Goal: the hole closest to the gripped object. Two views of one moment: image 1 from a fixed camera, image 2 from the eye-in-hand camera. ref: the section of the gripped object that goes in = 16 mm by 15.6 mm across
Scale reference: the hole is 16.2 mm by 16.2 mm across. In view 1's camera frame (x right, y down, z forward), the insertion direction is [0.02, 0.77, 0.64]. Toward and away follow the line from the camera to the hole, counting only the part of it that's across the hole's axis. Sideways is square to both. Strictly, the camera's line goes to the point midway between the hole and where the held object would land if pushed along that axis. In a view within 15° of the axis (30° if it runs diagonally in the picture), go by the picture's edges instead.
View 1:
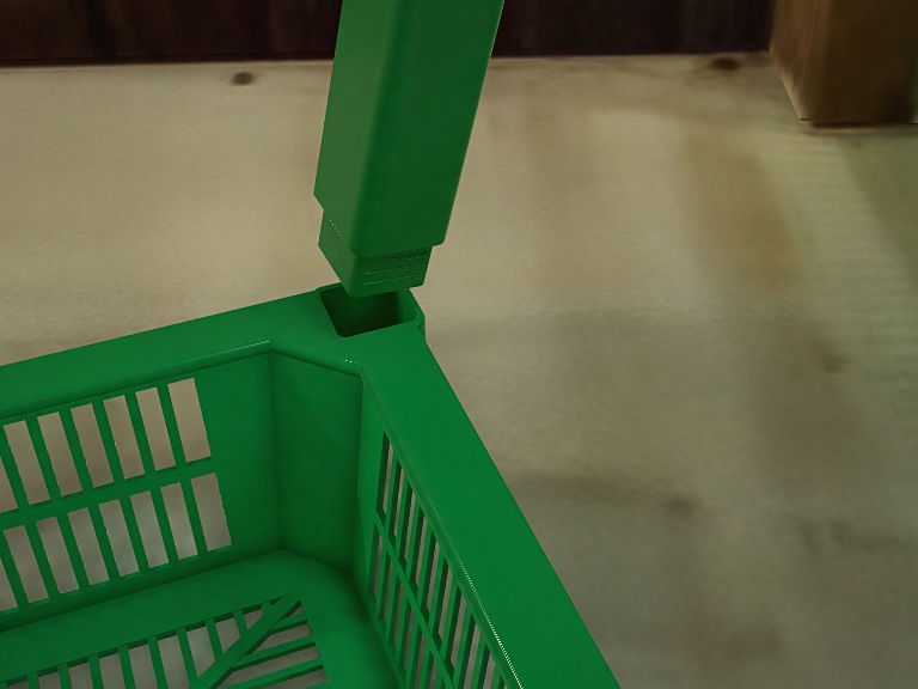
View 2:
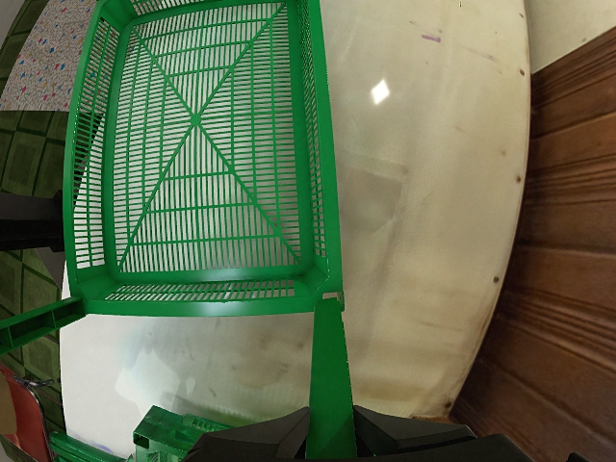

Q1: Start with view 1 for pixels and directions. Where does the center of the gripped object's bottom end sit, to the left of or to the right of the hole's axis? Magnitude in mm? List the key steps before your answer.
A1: Leading end at [372, 266], hole at [367, 304]
Gap along the axis ≈ 13.0 mm
Pushed straight in, it lands at [376, 320]
Its miss has a component of 7.8 px to the right
Scale that way ≈ 5.11 px/mm
Offset = 7.8 / 5.11 = 1.5 mm
Answer: Right, 1.5 mm

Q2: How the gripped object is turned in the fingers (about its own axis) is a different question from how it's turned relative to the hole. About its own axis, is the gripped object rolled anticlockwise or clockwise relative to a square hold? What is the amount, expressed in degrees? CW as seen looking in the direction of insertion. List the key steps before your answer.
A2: Across its leading end, its midline runs from [334, 272] to [408, 259]
Square in the fingers, that would run from [332, 268] to [411, 263]
So it's rolled about 9° anticlockwise
Answer: Anticlockwise, 9°

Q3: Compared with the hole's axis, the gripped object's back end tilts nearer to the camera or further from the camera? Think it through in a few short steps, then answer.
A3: If it were straight, the gripped object would be seen about 54° from end-on
It's seen about 51° from end-on
Its back end leans 54 - 51 = 3° nearer to the camera, so its leading end points further from the camera
Answer: Nearer

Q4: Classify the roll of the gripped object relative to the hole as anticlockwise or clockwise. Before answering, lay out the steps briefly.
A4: Across its leading end, its midline runs from [334, 272] to [408, 259]
Matched to the hole, that would run from [332, 269] to [410, 263]
So it's rolled about 7° anticlockwise
Answer: Anticlockwise

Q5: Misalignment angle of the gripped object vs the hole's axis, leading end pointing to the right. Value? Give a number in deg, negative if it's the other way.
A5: -13

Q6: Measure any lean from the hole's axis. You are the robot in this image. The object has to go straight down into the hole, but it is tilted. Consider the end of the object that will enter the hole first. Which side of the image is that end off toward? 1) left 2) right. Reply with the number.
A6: 1

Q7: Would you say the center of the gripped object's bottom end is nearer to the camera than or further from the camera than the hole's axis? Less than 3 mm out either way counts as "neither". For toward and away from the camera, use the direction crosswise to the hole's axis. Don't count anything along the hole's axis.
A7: Nearer

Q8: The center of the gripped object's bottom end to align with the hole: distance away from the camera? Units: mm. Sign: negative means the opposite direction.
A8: 5.2
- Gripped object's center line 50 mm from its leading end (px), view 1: [419, 27]
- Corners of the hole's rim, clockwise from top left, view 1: [317, 291], [393, 272], [419, 318], [339, 338]
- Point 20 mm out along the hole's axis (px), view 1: [359, 220]
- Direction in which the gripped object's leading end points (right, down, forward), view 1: [-0.20, 0.72, 0.66]
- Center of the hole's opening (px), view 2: [332, 302]
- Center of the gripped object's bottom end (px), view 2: [328, 307]
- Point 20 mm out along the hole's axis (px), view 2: [336, 308]
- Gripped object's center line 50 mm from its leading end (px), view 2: [329, 344]
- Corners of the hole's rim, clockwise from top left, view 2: [322, 293], [342, 291], [343, 310], [323, 312]
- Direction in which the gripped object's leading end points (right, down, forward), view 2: [0.04, -0.22, 0.97]
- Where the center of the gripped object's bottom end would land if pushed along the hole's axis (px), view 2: [326, 302]

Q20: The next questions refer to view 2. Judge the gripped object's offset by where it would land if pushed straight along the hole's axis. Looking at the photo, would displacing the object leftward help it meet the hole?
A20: No
